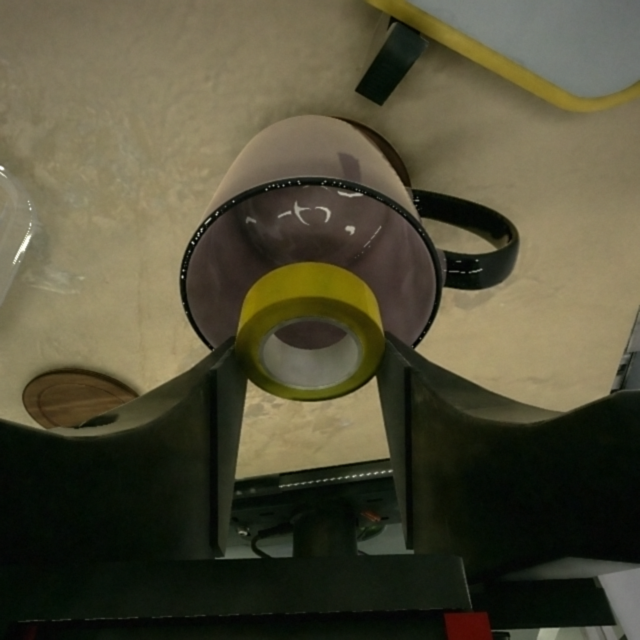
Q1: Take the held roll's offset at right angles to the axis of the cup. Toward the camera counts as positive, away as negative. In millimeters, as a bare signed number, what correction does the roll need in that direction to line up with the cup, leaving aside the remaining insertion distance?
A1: 3.5
